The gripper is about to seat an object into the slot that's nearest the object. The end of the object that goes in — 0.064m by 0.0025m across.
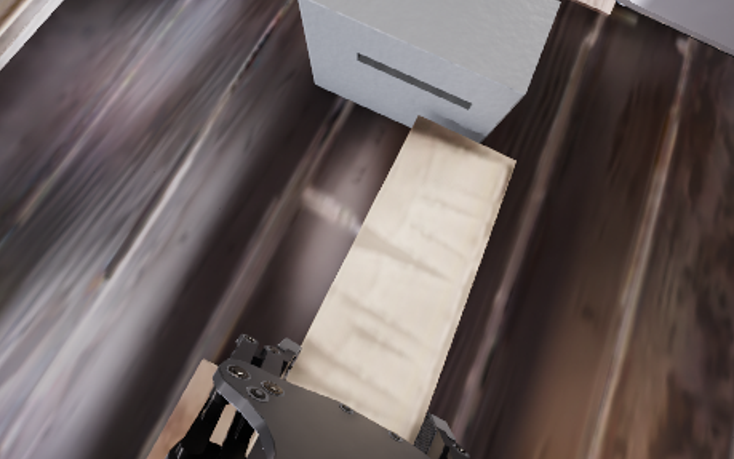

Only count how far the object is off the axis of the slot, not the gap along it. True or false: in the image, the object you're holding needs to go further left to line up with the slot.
True
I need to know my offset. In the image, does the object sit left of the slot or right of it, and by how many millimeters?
Right of it, 41.0 mm
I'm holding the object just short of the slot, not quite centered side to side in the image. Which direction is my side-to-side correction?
Leftward.
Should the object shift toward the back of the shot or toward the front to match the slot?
Toward the front
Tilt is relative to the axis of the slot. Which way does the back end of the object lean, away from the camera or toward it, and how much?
Toward the camera, 5.9 degrees.
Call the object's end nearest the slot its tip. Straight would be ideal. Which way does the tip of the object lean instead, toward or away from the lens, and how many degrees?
Away from the lens, 5.9°
